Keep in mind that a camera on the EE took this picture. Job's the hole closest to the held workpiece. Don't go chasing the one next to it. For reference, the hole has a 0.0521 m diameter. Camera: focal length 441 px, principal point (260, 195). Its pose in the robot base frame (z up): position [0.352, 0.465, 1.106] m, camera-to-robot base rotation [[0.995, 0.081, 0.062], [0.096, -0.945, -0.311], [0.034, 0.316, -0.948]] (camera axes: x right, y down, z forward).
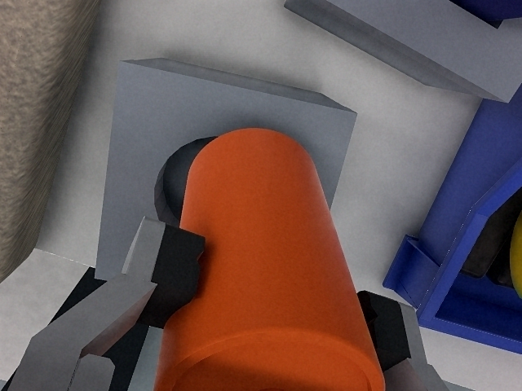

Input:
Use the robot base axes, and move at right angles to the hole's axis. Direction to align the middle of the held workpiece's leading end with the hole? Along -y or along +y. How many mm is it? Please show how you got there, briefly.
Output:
Move right ≈ -12.7 mm, along [1.00, 0.01, 0.00]
Move to the far side ≈ 10.9 mm, along [0.01, -1.00, 0.00]
y: -12.7 × 0.01 + 10.9 × -1.0 = -11.0 mm
=> 11.0 mm -y
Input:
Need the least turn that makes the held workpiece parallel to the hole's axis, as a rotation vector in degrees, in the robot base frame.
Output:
[-14, -3, 0]
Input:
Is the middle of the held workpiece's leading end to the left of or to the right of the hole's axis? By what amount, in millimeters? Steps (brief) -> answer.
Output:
Leading end at (252, 186), hole at (219, 200)
Gap along the axis ≈ 13.6 mm
Pushed straight in, it lands at (252, 176)
Its miss has a component of 31.4 px right
Scale that way ≈ 2.48 px/mm
Offset = 31.4 / 2.48 = 12.7 mm
=> 12.7 mm right
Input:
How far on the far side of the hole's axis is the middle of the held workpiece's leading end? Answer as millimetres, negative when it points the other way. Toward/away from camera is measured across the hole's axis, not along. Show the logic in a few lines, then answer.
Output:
Leading end at (252, 186), hole at (219, 200)
Gap along the axis ≈ 13.6 mm
Pushed straight in, it lands at (252, 176)
Its miss has a component of 25.6 px to the near side
Scale that way ≈ 2.35 px/mm
Offset = 25.6 / 2.35 = 10.9 mm
=> -10.9
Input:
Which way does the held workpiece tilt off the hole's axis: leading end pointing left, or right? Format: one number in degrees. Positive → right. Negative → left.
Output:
-3
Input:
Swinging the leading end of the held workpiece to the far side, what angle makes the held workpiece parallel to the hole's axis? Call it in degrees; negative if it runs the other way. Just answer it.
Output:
14
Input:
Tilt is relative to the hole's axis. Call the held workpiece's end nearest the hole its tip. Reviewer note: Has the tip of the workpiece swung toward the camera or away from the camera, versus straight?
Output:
The tip has swung 14° toward the camera.
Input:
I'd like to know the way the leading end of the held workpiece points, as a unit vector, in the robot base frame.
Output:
[-0.05, 0.25, -0.97]
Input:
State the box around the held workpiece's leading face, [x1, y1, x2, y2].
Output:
[187, 127, 317, 237]
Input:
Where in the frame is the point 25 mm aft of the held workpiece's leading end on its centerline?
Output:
(256, 227)
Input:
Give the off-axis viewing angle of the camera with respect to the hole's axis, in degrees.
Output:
19
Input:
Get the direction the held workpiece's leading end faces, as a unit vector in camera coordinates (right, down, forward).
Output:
[-0.06, -0.55, 0.84]
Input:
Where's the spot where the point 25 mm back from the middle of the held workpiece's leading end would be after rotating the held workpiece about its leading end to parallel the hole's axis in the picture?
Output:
(254, 210)
